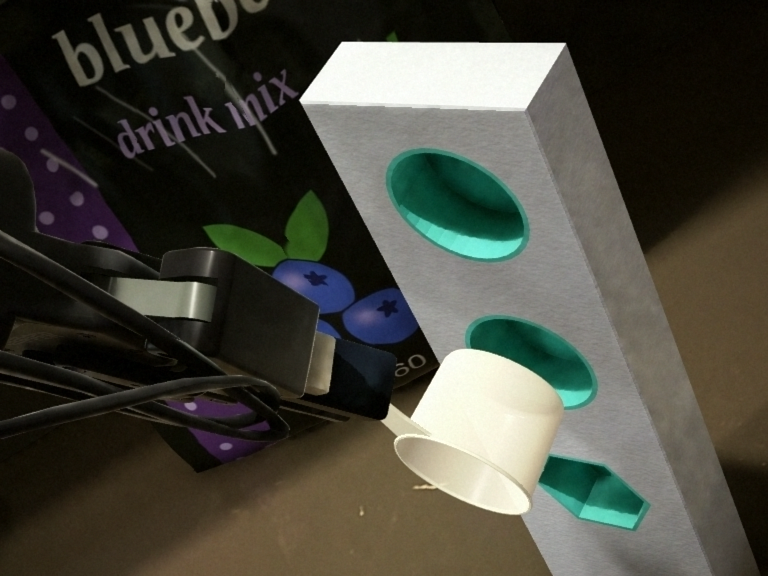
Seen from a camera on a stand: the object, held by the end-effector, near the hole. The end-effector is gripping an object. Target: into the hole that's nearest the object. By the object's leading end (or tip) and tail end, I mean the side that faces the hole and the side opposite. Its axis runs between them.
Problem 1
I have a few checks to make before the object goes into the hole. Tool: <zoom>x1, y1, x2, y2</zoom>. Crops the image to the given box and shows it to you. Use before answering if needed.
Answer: <zoom>430, 250, 750, 570</zoom>
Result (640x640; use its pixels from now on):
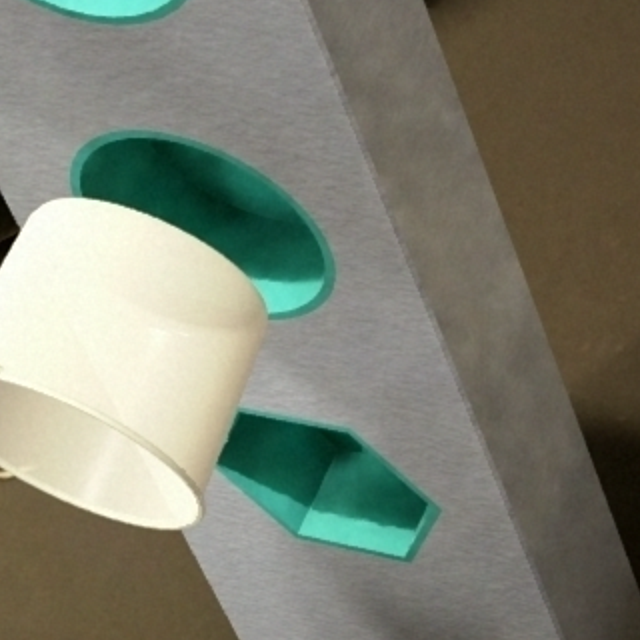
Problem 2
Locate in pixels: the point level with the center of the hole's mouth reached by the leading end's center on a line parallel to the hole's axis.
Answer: (196, 182)
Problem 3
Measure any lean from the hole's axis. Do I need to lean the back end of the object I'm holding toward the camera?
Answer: Yes.
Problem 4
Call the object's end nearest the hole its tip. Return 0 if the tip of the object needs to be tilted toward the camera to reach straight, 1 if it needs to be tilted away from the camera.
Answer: 1
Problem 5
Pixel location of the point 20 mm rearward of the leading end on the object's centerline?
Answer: (103, 366)
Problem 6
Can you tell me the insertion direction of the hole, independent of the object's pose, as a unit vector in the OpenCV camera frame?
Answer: [0.46, -0.73, 0.51]
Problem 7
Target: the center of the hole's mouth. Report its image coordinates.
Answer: (200, 227)
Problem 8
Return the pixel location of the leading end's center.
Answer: (151, 265)
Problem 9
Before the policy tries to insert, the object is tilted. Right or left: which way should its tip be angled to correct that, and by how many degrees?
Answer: Right, 3 degrees
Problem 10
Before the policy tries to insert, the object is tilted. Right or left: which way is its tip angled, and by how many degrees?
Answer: Left, 3 degrees
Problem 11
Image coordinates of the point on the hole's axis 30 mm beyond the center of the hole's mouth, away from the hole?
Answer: (129, 359)
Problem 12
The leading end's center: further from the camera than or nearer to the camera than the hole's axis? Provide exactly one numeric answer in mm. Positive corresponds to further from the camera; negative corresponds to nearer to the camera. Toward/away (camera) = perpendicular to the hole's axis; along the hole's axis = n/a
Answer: -12.8
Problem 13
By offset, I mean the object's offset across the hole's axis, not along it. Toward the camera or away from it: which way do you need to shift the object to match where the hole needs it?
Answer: Away
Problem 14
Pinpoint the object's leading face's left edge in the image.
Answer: (35, 209)
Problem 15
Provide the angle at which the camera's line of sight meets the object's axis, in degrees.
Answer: 68
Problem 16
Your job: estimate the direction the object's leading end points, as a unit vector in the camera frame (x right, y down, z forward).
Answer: [0.43, -0.82, 0.39]
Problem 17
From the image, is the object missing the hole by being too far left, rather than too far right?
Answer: Yes
